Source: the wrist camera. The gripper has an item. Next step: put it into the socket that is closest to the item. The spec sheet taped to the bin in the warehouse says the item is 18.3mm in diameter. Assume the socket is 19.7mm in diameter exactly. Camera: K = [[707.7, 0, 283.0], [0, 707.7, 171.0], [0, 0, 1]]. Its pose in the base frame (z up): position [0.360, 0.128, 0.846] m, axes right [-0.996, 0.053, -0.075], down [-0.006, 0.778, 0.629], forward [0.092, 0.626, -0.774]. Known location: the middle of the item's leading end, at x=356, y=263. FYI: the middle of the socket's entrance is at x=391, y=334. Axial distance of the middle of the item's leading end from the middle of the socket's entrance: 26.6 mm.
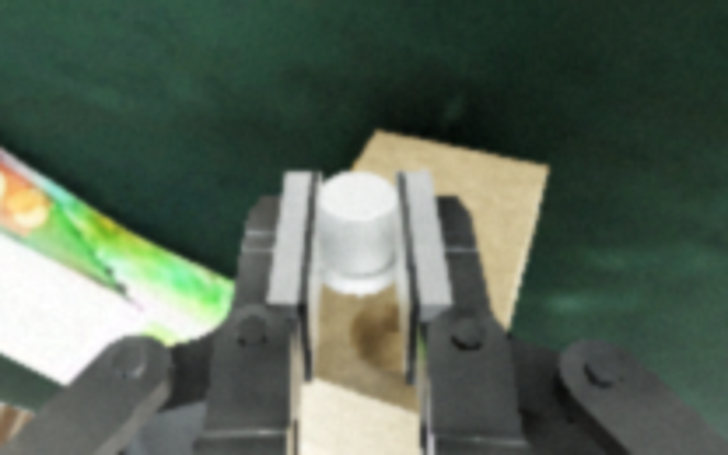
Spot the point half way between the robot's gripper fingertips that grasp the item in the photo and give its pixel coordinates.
x=357, y=226
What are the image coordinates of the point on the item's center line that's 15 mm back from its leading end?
x=357, y=209
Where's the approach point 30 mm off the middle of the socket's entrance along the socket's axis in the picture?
x=397, y=244
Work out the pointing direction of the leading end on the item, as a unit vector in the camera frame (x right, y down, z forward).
[0.05, 0.79, 0.62]
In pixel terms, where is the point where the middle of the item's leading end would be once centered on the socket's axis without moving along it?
x=396, y=255
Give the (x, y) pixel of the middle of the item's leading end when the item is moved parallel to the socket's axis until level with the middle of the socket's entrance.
x=355, y=342
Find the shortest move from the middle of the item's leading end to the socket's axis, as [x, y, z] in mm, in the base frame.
[-8.6, 0.0, -2.4]
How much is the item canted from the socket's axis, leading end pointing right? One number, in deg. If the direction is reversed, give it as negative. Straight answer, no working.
0
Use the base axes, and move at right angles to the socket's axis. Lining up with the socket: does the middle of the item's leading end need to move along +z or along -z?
-z
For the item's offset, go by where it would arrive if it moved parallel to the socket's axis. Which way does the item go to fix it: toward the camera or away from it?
Away from the camera, 3 mm.
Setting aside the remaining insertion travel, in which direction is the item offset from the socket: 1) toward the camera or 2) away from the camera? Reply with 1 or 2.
1
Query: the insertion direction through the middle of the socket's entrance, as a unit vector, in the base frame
[0.00, 1.00, 0.00]
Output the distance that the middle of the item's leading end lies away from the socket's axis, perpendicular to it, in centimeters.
0.9 cm
